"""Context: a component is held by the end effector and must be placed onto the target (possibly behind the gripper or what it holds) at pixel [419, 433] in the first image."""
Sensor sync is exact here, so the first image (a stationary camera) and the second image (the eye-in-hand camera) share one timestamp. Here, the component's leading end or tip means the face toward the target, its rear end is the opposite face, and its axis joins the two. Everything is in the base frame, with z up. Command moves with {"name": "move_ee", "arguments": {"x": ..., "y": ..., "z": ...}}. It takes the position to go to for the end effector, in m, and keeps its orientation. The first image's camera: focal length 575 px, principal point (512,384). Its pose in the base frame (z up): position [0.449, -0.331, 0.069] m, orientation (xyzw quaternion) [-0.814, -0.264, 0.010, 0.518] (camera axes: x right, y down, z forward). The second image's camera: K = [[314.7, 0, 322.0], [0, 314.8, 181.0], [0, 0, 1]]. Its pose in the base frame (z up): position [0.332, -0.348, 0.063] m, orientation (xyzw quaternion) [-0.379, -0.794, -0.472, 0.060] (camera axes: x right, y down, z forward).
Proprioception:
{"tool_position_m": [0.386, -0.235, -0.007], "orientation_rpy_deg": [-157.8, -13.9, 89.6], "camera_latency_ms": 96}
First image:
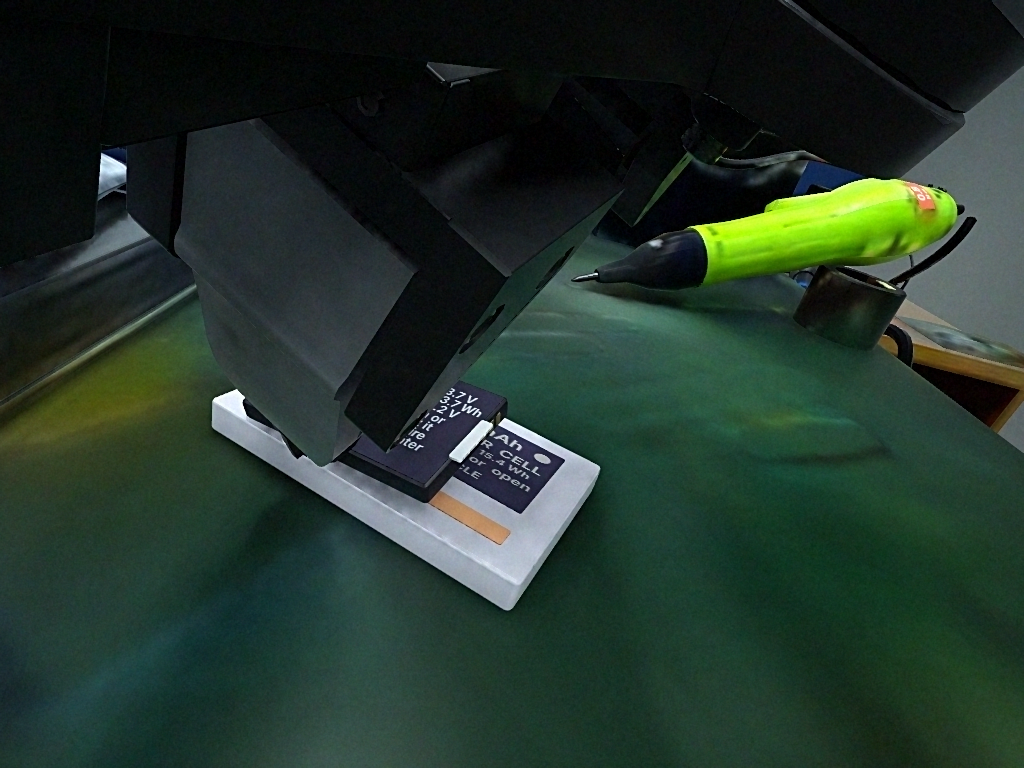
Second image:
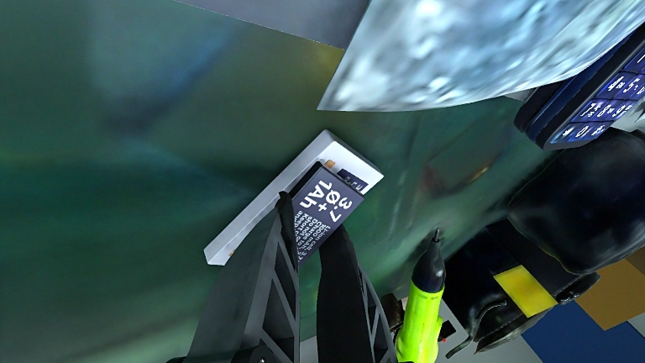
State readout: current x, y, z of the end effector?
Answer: [0.386, -0.235, -0.007]

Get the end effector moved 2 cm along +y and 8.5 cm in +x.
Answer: {"name": "move_ee", "arguments": {"x": 0.471, "y": -0.215, "z": -0.007}}

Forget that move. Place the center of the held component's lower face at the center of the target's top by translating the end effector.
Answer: {"name": "move_ee", "arguments": {"x": 0.392, "y": -0.224, "z": -0.014}}
